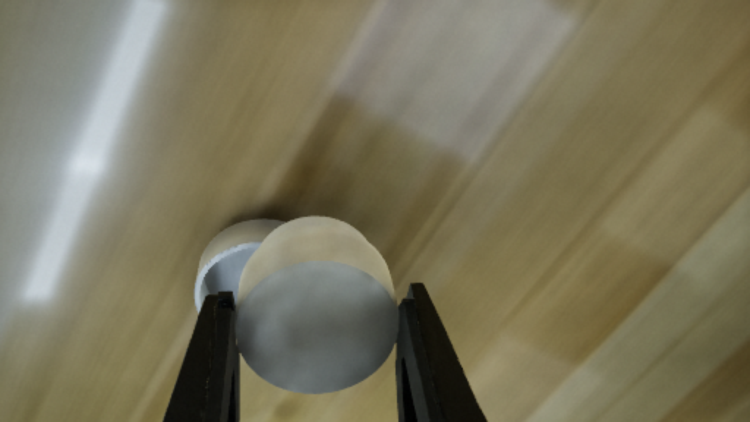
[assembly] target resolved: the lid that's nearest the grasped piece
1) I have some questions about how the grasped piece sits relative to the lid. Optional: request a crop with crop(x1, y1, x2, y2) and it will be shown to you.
crop(130, 72, 480, 422)
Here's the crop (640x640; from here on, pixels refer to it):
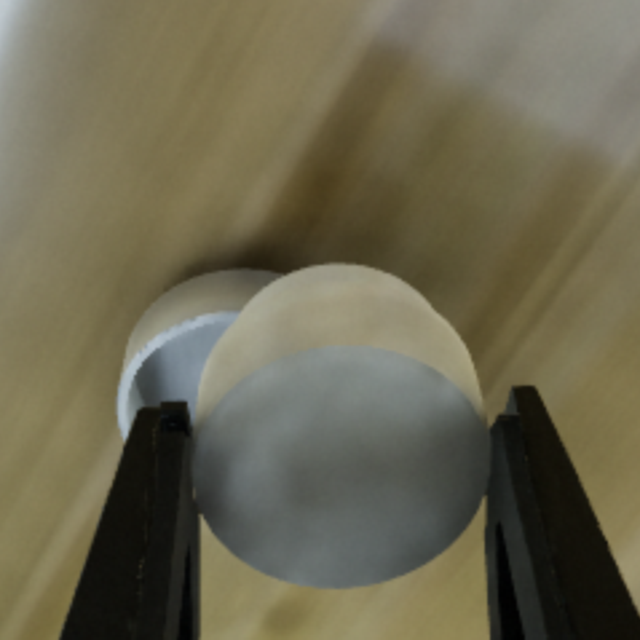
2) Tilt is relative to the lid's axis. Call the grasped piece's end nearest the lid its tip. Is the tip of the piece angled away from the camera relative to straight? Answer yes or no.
yes
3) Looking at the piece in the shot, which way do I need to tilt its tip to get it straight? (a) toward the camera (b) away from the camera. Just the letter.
a
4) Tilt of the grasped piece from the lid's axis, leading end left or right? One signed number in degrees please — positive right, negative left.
0.7
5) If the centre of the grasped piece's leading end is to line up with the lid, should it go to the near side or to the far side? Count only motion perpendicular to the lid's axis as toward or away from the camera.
Far side
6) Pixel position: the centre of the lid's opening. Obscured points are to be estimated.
[243, 413]
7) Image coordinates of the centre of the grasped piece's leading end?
[337, 363]
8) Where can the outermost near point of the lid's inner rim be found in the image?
[240, 319]
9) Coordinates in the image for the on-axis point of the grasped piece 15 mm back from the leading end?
[341, 429]
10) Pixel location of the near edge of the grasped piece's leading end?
[339, 263]
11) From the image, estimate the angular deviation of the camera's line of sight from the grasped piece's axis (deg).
31.1
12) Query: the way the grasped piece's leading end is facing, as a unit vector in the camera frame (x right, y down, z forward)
[-0.11, -0.43, 0.89]
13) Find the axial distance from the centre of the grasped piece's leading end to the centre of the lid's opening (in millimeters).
5.0
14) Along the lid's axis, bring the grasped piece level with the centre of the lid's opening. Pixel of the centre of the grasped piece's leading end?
[336, 341]
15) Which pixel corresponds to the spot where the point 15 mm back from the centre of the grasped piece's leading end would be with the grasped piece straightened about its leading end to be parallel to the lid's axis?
[342, 440]
